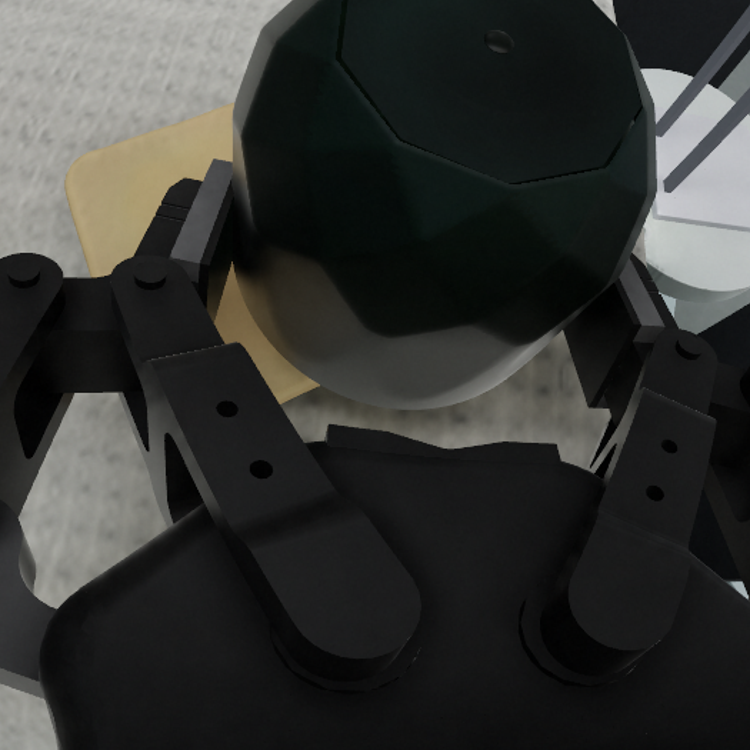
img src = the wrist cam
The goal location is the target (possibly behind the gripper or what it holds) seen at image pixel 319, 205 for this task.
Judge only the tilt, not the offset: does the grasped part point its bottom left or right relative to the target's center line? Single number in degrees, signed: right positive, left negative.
0

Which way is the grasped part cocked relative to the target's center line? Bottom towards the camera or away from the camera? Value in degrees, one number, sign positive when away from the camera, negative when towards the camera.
-1

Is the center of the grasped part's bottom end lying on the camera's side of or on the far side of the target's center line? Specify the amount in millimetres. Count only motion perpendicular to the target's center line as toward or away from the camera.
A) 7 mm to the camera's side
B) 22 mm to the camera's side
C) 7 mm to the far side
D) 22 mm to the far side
A

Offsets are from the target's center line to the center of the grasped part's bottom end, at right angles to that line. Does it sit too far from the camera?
No.

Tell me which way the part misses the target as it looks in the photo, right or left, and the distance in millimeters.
Right, 21 millimeters
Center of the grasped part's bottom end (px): [404, 240]
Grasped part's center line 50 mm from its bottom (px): [465, 108]
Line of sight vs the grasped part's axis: 28°
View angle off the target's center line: 28°
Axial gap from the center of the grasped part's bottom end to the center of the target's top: 10 mm
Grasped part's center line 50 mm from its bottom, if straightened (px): [466, 111]
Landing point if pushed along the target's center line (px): [396, 257]
